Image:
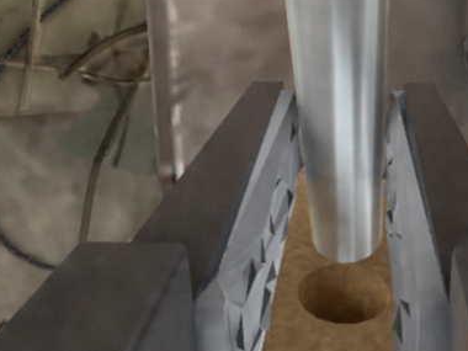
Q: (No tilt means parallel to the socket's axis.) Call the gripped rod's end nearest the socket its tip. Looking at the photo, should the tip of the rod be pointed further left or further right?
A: It should be pointed further left.

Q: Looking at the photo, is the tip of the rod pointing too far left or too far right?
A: It's pointing too far right.

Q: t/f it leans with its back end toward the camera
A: true

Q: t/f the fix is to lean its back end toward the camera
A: false

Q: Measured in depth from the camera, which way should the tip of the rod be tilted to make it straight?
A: Toward the camera
